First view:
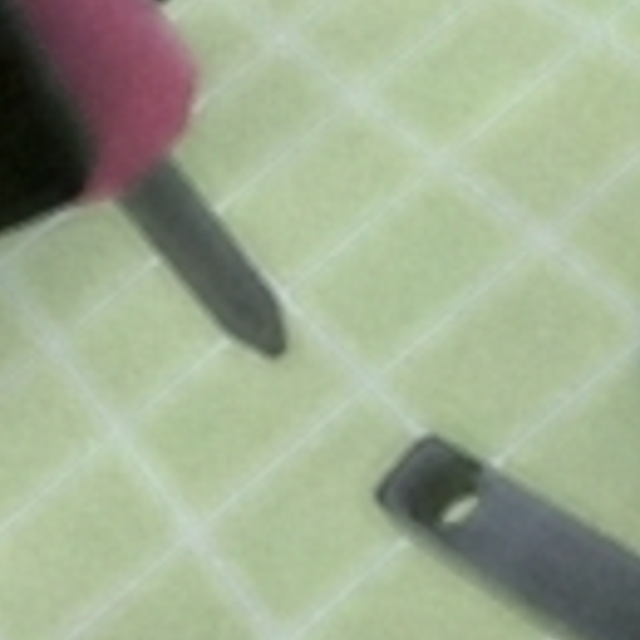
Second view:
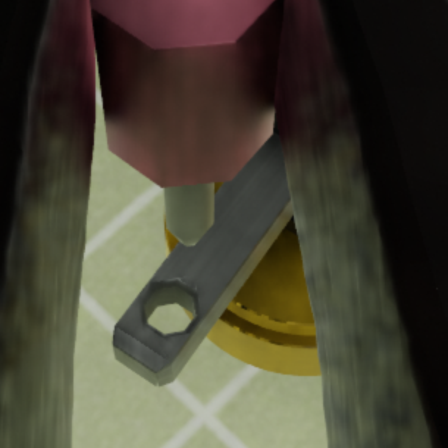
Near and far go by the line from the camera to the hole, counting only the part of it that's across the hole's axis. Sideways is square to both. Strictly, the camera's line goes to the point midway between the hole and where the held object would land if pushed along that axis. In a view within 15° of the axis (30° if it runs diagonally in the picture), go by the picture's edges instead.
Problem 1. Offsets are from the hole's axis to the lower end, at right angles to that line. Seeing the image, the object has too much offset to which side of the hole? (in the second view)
The right
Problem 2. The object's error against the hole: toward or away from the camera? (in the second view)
Toward
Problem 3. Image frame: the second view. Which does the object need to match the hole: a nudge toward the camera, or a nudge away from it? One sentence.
It needs a nudge away from the camera.
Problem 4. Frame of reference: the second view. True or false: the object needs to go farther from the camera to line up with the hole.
True
